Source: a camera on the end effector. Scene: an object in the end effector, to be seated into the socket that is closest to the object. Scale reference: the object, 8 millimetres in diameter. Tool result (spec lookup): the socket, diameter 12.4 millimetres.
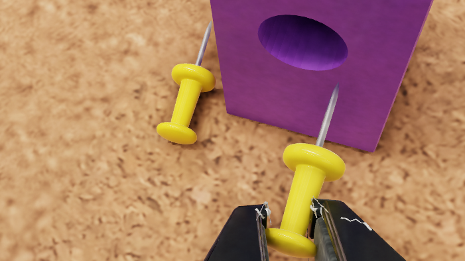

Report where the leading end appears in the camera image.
(338, 82)
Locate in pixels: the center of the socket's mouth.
(302, 44)
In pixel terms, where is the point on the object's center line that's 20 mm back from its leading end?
(295, 221)
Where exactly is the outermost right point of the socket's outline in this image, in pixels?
(347, 57)
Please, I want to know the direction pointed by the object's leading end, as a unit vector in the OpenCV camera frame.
[0.31, -0.86, 0.39]
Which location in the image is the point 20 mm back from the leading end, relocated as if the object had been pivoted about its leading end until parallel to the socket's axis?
(298, 221)
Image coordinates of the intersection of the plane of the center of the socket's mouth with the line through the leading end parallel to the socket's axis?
(344, 63)
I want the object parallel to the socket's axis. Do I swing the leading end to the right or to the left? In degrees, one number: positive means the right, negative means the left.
-1
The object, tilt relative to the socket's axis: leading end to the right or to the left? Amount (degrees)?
right, 1 degree
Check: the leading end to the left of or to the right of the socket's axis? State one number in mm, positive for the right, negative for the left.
6.1
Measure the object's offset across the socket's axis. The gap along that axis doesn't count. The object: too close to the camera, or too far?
Too far
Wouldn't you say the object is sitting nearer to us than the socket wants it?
No
